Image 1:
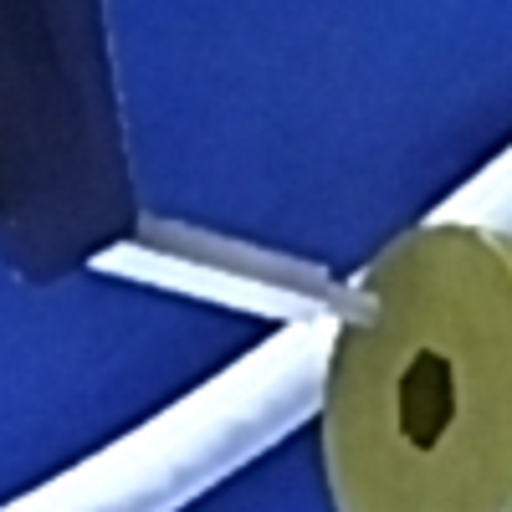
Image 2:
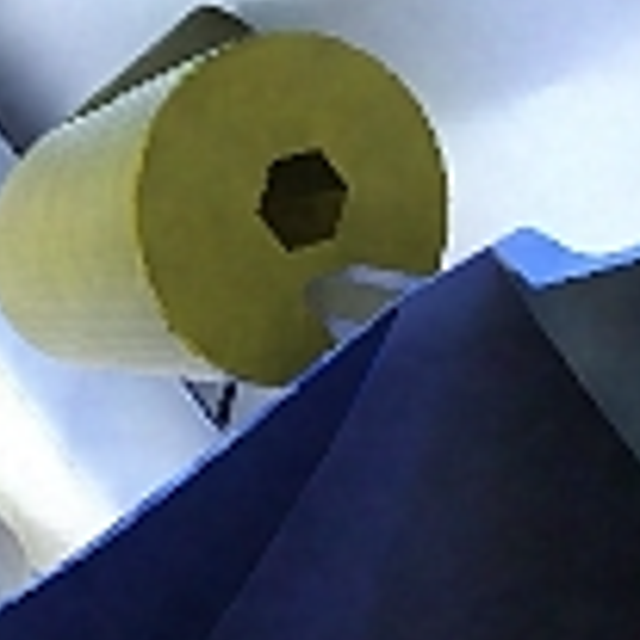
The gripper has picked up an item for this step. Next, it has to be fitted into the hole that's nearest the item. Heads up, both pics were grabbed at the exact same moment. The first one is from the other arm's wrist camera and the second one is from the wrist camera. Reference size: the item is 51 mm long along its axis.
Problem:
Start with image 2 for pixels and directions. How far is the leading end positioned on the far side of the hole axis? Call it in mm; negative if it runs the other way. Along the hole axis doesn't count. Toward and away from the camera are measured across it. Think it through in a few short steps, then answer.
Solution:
Image 2: leading end at (317, 295), hole at (303, 199)
Image 1: leading end at (372, 311), hole at (425, 399)
Let g be the gap along the axis, d the offset away from image 2's camera, and s the offset downward in image 2
s ≈ 7.6 mm
In image 2 it looks -0.1 mm out along the axis: 0.42 g + 0.9 d - 0.08 s = -0.1
In image 1 it looks 4.8 mm out along the axis: 0.83 g + 0.41 d + 0.37 s = 4.8
Solving: g = 2.8 mm, d = -0.7 mm
Answer: -0.7

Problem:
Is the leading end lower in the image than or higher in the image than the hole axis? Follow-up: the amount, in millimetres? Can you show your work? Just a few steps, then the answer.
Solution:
Leading end at (317, 295), hole at (303, 199)
Gap along the axis ≈ 2.8 mm
Pushed straight in, it lands at (302, 296)
Its miss has a component of 95.9 px toward the bottom of the picture
Scale that way ≈ 12.63 px/mm
Offset = 95.9 / 12.63 = 7.6 mm
Answer: lower, 7.6 mm

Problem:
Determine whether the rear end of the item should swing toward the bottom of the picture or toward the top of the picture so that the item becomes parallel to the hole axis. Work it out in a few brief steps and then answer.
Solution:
Leading end at (317, 295)
10 mm back along its center line: (379, 310)
If it were straight, that would be at (375, 293)
The difference has a component of 17.9 px toward the bottom of the picture
At about 14.55 px/mm, that's 17.9 / 14.55 = 1.2 mm
Its rear end leans asin(1.2 / 10) = 7° that way, so its leading end points toward the top of the picture
Answer: up

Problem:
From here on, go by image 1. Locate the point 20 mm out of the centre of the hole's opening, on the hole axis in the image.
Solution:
(194, 355)

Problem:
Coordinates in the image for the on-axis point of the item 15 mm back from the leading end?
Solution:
(191, 258)

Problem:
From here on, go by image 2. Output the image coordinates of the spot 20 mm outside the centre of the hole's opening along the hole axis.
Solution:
(422, 176)

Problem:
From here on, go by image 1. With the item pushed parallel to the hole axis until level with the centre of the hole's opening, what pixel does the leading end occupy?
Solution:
(404, 317)

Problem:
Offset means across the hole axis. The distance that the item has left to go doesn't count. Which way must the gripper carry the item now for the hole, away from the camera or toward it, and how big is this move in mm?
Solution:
Toward the camera, 4.5 mm.

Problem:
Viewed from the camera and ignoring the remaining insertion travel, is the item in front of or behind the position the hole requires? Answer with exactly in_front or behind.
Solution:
behind
